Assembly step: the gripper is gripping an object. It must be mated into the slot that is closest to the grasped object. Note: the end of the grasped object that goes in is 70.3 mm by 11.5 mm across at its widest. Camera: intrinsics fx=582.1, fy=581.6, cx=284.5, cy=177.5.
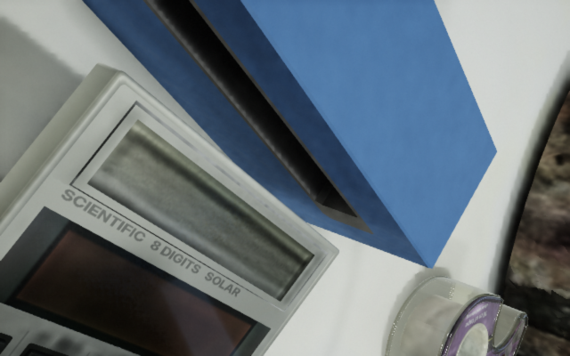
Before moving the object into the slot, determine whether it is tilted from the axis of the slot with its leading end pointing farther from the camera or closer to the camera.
closer
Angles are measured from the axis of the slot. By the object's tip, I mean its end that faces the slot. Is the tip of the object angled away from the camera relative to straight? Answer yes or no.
no
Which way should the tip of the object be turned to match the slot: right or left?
Left
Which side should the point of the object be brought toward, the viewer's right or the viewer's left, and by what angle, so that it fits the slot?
The viewer's left, 2°
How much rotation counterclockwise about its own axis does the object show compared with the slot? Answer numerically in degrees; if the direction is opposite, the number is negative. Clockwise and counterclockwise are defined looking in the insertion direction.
-1
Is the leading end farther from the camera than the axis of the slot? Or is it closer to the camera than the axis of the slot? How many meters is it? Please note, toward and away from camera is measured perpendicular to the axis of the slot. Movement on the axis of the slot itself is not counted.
closer, 0.0013 m
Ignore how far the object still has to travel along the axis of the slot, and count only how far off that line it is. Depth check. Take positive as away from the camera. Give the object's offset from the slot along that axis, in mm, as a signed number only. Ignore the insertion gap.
-1.3
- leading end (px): (240, 170)
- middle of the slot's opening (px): (263, 119)
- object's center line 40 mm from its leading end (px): (115, 332)
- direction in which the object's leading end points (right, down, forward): [0.60, -0.79, 0.08]
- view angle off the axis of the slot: 70°
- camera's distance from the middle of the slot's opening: 12.2 cm
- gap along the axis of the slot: 0.0122 m
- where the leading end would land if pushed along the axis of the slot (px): (273, 123)
